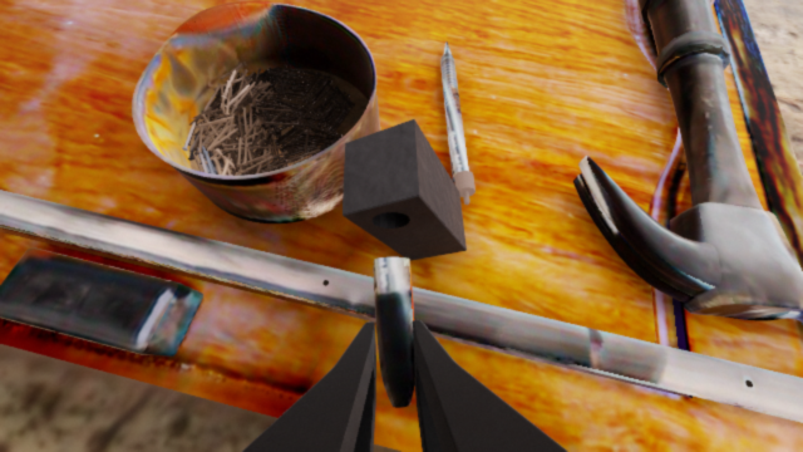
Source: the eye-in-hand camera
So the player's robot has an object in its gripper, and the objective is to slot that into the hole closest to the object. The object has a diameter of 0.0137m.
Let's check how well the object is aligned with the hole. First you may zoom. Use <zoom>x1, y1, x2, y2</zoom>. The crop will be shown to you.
<zoom>320, 190, 560, 430</zoom>
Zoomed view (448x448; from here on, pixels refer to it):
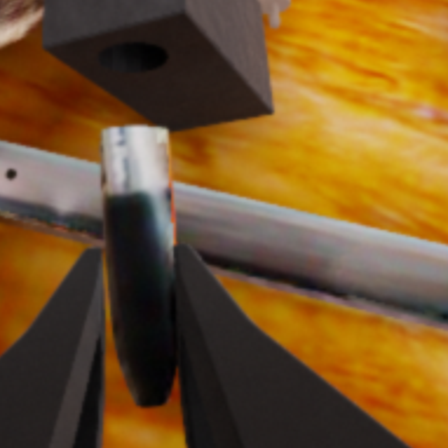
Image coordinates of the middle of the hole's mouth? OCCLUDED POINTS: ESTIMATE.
[132, 58]
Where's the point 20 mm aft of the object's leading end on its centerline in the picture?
[139, 235]
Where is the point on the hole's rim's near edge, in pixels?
[132, 42]
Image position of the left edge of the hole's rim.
[96, 59]
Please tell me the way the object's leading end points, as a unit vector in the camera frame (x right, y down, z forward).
[-0.05, -0.97, 0.24]
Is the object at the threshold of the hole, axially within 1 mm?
No
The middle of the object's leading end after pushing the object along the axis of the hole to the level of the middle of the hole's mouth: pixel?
[132, 63]
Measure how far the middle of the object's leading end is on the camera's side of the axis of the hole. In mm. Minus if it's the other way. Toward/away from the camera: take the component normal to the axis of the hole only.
-2
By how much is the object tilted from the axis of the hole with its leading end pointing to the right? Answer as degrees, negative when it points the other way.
-1.3
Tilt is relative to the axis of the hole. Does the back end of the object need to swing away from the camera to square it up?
No
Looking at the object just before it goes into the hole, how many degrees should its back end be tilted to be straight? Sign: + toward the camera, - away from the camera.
+10.4°
